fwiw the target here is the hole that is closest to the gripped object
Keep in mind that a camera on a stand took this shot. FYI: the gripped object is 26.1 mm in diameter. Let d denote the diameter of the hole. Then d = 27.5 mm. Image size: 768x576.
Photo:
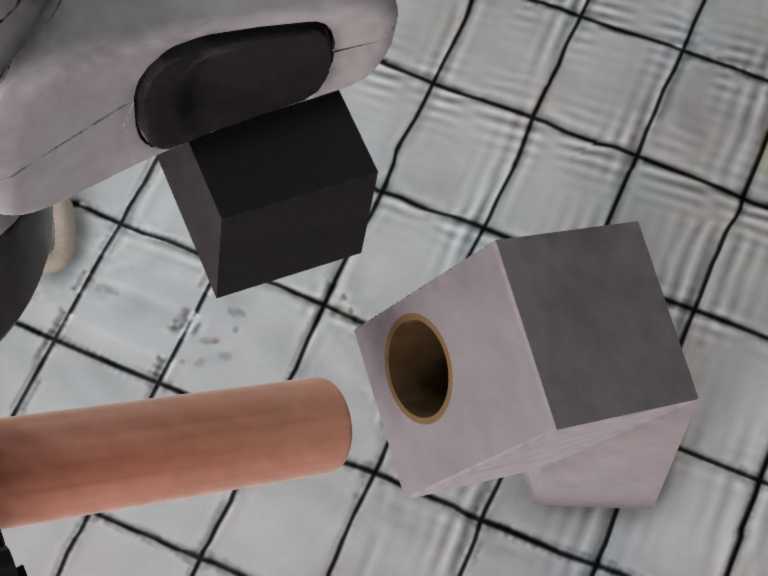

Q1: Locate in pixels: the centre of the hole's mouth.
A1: (417,368)
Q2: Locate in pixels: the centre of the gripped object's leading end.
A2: (325,424)
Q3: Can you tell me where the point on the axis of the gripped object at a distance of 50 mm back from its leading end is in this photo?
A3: (163,448)
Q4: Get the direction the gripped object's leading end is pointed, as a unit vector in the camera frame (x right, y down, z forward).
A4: [0.79, -0.08, 0.60]
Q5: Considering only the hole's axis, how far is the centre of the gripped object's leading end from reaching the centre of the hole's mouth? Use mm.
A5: 30.9 mm
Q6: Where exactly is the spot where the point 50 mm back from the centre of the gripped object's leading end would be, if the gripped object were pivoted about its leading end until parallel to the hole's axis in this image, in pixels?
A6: (161,456)
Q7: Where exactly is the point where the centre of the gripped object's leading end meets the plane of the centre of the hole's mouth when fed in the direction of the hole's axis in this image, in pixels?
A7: (417,406)
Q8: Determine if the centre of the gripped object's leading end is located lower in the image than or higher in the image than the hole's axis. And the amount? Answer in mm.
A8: Lower, 10.3 mm
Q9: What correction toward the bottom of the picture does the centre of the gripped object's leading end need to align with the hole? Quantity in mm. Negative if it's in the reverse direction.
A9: -10.3
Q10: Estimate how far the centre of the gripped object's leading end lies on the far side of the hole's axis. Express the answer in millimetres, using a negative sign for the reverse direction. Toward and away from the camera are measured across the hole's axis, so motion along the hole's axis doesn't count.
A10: 3.5
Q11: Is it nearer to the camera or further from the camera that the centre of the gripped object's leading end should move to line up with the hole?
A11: Nearer
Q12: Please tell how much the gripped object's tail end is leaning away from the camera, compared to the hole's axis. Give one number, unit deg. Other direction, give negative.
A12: -2
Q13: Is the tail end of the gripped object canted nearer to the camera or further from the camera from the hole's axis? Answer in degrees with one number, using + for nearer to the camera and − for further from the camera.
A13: 2
